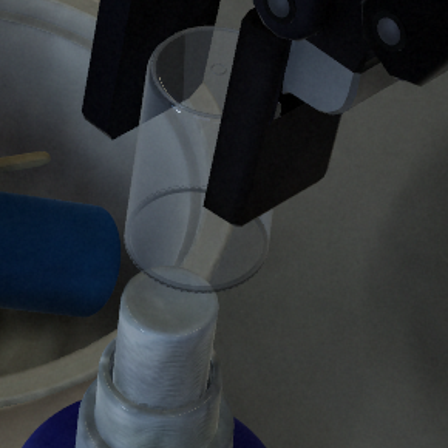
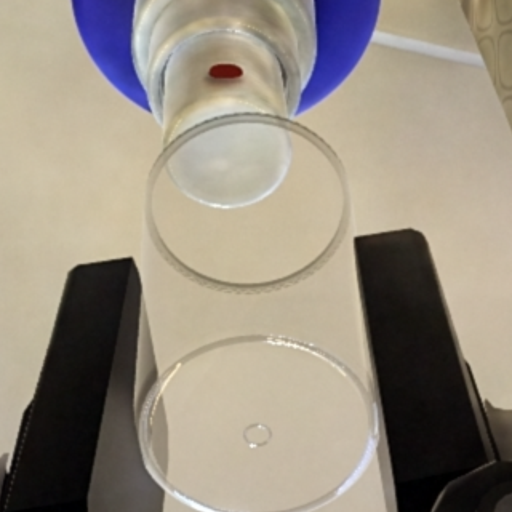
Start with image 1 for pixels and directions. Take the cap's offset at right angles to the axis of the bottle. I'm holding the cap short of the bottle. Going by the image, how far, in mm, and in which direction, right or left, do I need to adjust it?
3.1 mm, left
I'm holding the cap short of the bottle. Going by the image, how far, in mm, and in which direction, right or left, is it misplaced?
3.1 mm, right
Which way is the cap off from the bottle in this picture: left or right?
right
